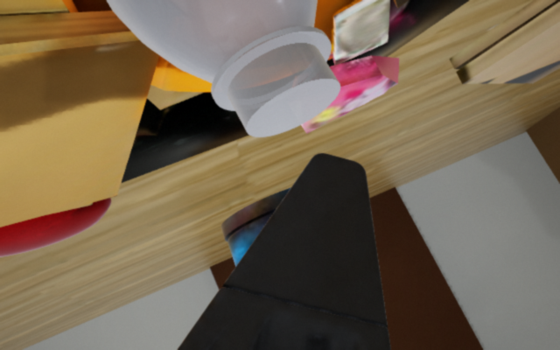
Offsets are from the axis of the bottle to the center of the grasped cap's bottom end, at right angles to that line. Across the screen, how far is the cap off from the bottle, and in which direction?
12.0 mm to the left
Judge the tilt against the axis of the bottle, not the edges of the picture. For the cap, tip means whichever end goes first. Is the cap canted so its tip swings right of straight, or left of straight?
Right
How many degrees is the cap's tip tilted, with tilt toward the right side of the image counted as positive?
5.1°
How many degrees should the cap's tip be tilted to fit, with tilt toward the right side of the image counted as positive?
-5.1°
